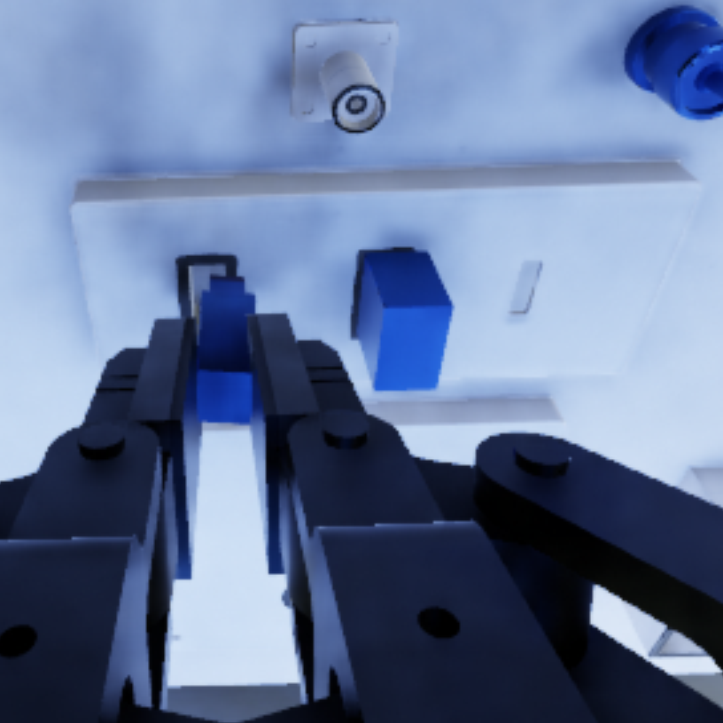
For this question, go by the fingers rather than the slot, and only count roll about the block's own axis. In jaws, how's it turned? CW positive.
+6°
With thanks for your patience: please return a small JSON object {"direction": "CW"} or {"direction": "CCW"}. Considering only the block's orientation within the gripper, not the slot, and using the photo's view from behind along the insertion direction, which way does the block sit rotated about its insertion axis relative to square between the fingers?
{"direction": "CW"}
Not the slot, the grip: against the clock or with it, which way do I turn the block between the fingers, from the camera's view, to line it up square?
against
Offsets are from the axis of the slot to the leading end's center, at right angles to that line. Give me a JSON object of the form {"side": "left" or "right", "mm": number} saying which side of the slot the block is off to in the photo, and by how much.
{"side": "right", "mm": 2.9}
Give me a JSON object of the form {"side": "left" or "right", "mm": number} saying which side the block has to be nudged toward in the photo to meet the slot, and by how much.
{"side": "left", "mm": 2.9}
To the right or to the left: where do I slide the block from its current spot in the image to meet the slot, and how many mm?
To the left, 2.9 mm
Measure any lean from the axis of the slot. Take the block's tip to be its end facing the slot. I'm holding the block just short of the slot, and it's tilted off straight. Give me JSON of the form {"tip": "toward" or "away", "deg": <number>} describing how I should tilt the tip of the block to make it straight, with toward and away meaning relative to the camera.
{"tip": "toward", "deg": 13}
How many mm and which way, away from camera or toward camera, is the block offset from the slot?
2.0 mm toward the camera.
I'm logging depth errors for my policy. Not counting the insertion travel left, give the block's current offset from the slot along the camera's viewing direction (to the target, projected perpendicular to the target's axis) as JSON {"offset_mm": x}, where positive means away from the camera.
{"offset_mm": -2.0}
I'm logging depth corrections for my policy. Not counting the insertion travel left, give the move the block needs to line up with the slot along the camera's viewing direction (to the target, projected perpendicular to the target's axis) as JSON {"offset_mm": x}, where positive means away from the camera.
{"offset_mm": 2.0}
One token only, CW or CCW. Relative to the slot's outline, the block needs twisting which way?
CCW
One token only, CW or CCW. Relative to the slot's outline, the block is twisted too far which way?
CW
